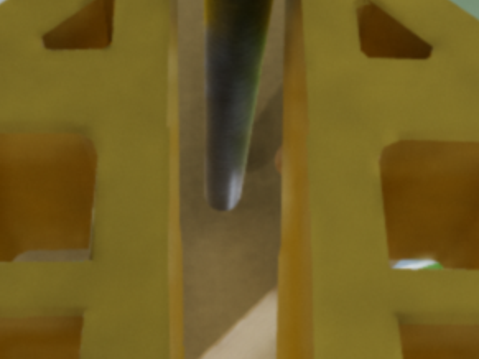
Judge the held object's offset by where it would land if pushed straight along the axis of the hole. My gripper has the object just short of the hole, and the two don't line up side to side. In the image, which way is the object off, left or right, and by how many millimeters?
Left, 10.0 mm
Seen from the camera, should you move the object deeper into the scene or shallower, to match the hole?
Deeper
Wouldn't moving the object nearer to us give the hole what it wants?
No
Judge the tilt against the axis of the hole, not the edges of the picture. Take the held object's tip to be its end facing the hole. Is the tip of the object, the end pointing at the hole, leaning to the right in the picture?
No
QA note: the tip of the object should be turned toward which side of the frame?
Right
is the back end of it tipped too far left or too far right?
right
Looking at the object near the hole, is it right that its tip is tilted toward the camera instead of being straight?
No
